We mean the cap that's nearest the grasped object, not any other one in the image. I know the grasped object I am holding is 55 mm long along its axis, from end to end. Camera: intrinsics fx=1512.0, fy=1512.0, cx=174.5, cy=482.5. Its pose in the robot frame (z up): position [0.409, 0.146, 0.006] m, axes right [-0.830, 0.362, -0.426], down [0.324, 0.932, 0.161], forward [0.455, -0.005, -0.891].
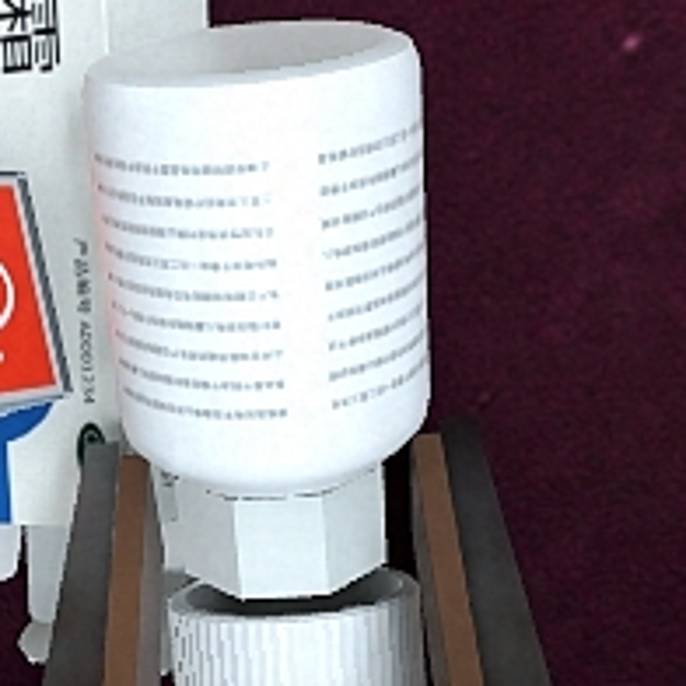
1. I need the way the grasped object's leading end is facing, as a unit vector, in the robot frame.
[0.40, 0.87, -0.27]
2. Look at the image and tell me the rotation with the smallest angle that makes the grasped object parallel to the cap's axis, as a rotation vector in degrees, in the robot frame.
[15, -5, 7]
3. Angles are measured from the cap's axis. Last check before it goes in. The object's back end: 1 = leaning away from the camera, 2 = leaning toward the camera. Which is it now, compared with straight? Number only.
2
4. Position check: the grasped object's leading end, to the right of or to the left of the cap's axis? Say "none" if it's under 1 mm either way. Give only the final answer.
none
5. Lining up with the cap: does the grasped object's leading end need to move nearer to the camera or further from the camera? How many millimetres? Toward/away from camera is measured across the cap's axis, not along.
Further, 4.2 mm
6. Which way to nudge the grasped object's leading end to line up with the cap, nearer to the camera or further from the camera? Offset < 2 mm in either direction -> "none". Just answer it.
Further
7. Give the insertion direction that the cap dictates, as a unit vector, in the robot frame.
[0.31, 0.95, 0.00]
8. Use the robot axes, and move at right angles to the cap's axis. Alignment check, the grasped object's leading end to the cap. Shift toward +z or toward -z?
-z
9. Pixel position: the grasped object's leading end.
[284, 548]
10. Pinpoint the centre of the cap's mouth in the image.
[292, 589]
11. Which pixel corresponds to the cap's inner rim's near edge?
[294, 614]
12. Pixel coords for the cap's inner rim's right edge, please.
[403, 581]
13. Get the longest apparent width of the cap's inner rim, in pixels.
218 px
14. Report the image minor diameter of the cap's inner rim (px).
46 px
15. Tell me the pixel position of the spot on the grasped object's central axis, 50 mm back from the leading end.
[251, 101]
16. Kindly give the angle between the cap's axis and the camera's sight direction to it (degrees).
78 degrees
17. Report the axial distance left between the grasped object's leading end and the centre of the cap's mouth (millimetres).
5.7 mm
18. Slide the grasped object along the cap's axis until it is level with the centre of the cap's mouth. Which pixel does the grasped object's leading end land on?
[288, 597]
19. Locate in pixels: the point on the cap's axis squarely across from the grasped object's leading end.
[289, 541]
